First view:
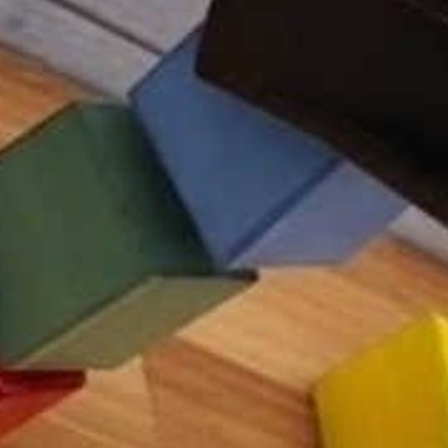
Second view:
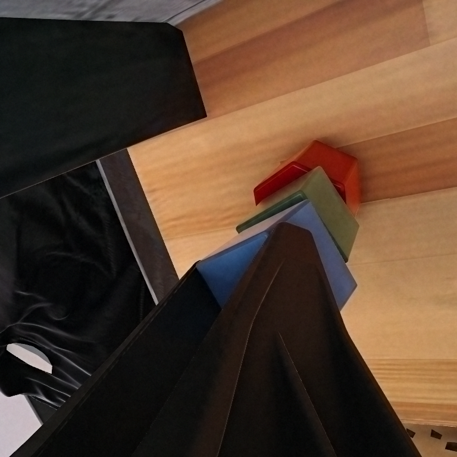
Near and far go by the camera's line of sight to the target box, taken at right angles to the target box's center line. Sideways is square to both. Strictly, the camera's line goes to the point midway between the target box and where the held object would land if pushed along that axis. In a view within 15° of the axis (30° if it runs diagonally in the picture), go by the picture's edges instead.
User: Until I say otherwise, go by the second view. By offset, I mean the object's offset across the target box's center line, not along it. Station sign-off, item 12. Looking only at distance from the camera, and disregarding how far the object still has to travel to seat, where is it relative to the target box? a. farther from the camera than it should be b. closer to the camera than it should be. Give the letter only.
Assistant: b

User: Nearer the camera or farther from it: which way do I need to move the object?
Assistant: Farther from it.

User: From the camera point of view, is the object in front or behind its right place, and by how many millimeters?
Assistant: In front, 2.4 mm

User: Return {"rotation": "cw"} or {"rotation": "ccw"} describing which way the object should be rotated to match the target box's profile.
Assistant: {"rotation": "ccw"}

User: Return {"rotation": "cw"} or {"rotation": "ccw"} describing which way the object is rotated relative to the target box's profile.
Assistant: {"rotation": "cw"}

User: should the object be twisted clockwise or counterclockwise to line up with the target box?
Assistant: counterclockwise

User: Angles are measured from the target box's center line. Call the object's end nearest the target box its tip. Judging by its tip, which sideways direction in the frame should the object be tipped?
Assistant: Left

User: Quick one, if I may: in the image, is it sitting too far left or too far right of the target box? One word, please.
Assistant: right

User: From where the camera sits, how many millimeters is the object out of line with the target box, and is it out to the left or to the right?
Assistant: 4.3 mm, to the right
